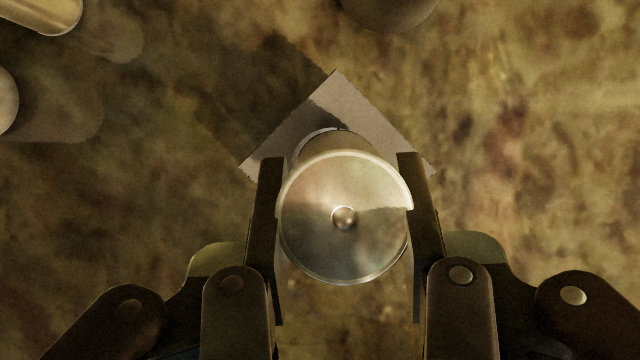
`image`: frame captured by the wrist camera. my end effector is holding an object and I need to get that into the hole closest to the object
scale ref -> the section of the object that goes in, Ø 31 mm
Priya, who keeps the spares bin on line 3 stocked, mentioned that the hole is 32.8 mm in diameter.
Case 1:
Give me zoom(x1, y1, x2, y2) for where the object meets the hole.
zoom(260, 70, 430, 240)
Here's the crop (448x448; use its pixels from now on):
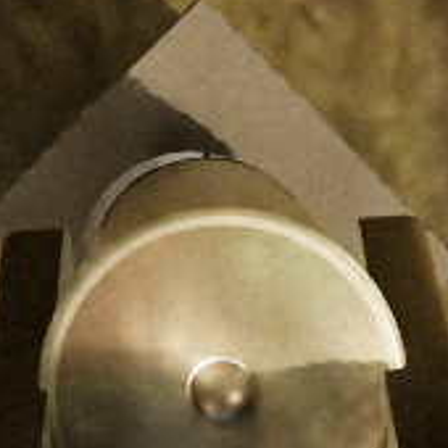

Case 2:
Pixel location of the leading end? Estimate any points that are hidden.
(206, 270)

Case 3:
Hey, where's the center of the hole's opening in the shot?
(190, 265)

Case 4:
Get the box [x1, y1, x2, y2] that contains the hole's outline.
[77, 151, 304, 378]

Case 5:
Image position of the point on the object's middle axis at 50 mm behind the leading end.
(212, 329)

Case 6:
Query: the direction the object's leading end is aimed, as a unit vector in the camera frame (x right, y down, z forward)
[0.02, -0.14, 0.99]

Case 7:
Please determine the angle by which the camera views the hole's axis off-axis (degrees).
2°

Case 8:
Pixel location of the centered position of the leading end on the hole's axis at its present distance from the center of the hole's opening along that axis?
(190, 269)

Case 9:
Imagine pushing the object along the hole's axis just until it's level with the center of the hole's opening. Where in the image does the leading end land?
(205, 267)

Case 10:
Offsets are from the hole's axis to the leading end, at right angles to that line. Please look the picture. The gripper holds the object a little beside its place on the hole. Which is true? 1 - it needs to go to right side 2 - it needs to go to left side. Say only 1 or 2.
2

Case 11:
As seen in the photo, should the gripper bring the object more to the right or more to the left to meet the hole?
It should bring it more to the left.

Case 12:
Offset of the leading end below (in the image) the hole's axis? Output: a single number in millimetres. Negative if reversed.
0.2

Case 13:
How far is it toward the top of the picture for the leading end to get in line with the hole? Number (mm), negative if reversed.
0.2

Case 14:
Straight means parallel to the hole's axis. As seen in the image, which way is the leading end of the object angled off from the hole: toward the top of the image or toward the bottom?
top
